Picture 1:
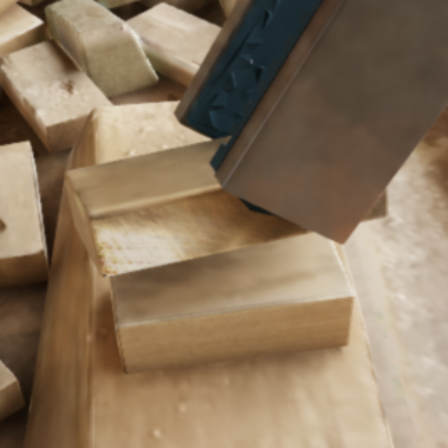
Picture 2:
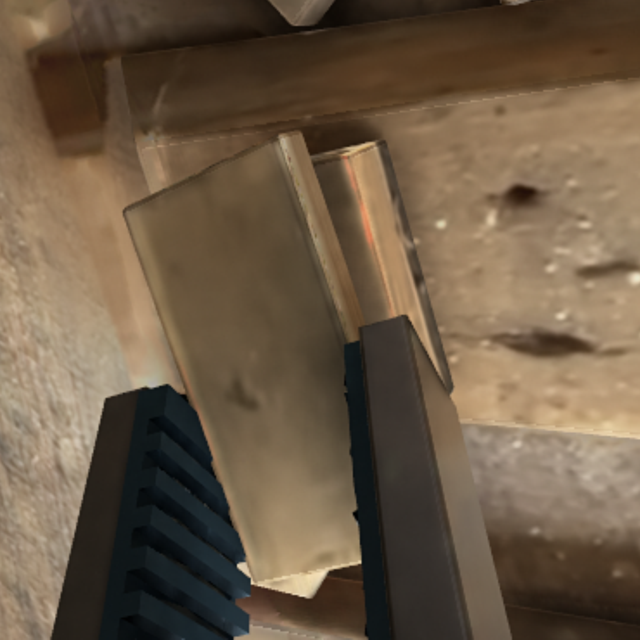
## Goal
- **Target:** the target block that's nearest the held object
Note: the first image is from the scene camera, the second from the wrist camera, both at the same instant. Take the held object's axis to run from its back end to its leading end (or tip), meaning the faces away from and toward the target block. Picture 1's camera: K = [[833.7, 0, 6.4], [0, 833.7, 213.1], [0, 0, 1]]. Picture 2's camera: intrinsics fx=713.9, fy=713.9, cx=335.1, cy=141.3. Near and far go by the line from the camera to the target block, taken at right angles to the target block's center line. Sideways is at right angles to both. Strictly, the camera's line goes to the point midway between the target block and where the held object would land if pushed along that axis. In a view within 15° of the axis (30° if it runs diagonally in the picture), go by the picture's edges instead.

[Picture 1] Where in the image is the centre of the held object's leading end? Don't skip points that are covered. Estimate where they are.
(221, 223)
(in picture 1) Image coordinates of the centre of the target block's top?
(221, 265)
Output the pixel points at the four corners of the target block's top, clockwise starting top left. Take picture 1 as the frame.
(100, 238), (318, 205), (359, 295), (114, 329)
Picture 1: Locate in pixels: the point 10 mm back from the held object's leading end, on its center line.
(214, 175)
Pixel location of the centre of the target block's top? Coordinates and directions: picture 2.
(318, 304)
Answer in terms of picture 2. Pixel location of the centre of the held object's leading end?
(287, 334)
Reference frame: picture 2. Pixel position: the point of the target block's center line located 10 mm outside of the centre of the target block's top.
(286, 330)
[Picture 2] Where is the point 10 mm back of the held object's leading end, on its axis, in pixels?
(268, 361)
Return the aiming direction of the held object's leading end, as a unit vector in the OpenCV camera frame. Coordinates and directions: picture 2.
[0.17, -0.07, 0.98]
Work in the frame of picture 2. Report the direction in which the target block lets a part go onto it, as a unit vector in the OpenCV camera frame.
[0.43, -0.17, 0.89]
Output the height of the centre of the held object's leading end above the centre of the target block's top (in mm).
11 mm
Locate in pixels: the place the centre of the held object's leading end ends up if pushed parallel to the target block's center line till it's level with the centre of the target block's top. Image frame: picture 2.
(321, 306)
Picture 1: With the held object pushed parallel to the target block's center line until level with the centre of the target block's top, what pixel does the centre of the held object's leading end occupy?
(222, 263)
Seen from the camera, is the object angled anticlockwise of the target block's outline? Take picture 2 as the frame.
Yes
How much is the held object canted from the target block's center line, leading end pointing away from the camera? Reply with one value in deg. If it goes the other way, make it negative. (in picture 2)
15.4
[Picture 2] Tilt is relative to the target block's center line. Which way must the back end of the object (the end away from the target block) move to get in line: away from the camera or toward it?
Away from the camera
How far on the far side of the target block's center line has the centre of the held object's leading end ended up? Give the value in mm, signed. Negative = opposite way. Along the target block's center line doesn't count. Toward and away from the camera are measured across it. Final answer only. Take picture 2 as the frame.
0
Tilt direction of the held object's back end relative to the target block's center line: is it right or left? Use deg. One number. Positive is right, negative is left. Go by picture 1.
-4.7
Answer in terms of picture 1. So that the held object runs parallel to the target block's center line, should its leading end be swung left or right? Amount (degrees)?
left, 4.7 degrees
